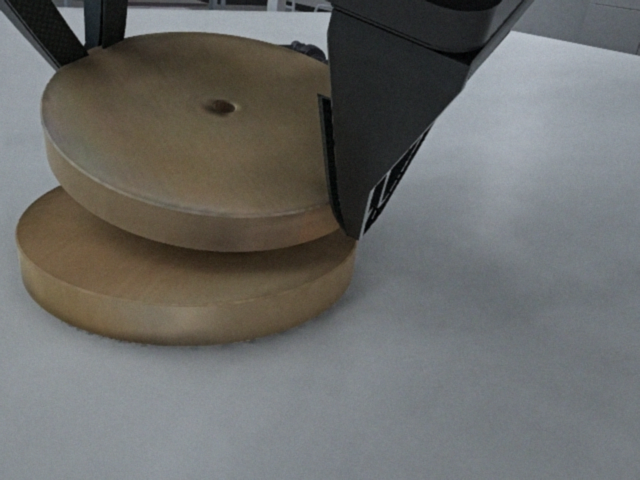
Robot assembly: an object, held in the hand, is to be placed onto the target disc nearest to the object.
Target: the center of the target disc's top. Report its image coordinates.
(196, 215)
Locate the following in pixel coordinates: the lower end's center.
(221, 140)
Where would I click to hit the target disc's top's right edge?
(355, 219)
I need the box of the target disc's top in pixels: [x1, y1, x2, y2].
[14, 160, 358, 304]
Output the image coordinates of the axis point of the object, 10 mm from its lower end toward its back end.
(224, 109)
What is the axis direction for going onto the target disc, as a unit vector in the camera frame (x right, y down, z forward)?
[-0.10, 0.89, 0.44]
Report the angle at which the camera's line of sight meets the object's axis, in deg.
57
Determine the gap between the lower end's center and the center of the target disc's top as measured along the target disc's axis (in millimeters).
18.8
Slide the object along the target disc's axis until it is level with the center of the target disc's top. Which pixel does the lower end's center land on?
(220, 202)
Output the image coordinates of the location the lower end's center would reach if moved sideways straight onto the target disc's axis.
(196, 150)
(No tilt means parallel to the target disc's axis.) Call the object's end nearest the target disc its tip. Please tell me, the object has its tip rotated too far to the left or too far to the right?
Too far to the left.
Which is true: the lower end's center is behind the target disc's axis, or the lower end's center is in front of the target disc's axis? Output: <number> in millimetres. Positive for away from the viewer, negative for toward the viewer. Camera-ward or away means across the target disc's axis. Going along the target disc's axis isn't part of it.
9.8
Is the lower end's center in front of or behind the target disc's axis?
behind
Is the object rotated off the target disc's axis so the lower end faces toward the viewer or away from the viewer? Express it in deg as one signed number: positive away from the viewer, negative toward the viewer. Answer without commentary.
16
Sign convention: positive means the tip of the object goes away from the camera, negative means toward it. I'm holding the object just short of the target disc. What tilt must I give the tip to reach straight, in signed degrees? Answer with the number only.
-16
